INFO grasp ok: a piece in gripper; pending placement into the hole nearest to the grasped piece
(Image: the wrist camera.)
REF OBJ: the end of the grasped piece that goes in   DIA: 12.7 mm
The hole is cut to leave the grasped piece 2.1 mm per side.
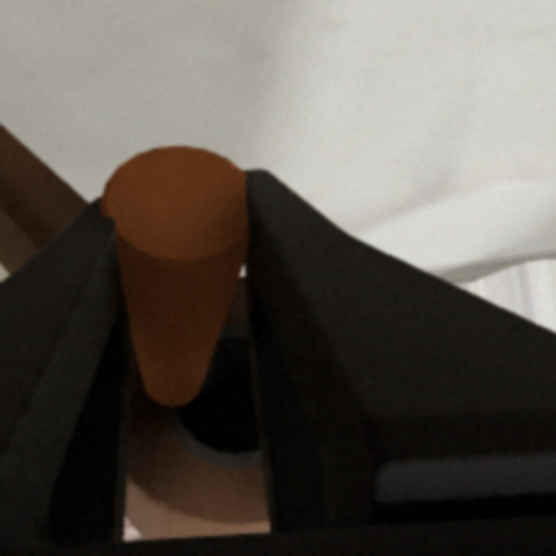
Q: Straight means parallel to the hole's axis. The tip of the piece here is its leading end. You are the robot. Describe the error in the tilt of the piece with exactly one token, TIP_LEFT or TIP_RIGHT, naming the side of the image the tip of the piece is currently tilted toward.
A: TIP_RIGHT
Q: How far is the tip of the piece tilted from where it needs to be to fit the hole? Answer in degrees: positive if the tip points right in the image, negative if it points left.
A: +2°
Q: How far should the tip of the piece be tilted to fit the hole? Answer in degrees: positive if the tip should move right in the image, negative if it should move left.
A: -2°
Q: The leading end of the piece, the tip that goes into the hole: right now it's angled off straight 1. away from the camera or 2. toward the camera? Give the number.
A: 2
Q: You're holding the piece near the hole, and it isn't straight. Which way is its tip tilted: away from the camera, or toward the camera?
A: toward
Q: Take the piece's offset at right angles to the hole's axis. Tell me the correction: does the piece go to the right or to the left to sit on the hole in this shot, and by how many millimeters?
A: To the right, 8.7 millimeters
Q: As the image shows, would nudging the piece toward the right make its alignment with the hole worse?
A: No
